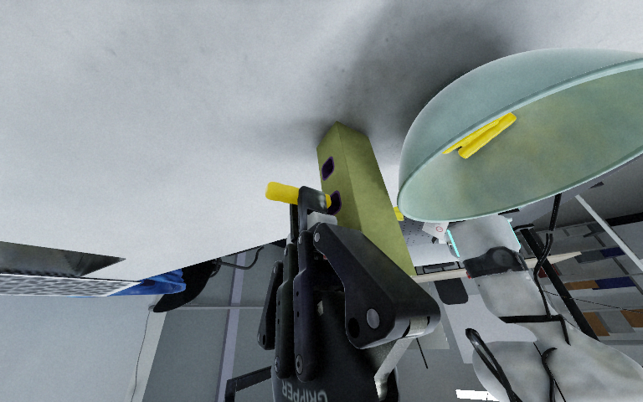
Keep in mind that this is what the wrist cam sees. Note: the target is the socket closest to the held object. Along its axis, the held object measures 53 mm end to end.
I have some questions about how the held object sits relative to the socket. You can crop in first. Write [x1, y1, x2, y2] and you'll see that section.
[260, 150, 360, 250]
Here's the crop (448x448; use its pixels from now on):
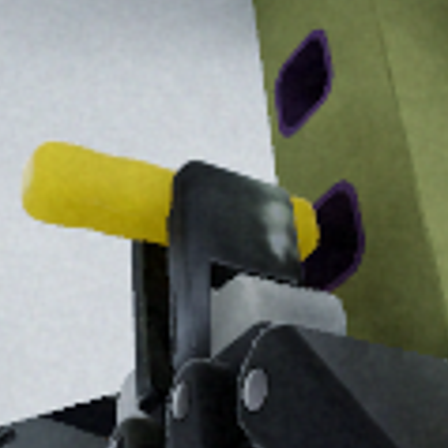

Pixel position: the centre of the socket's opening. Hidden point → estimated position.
(328, 241)

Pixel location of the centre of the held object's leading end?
(305, 236)

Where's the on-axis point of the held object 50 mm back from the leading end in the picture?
(44, 179)

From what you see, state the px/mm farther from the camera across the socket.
2.8

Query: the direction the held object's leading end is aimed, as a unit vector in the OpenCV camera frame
[0.85, 0.19, 0.50]

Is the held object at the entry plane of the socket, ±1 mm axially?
no

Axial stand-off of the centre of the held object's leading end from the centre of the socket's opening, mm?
6.9 mm

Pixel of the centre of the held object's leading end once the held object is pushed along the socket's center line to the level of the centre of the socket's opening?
(335, 243)

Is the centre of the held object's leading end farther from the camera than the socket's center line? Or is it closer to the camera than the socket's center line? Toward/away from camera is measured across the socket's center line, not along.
closer

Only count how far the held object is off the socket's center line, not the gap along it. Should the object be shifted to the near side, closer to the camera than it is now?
No
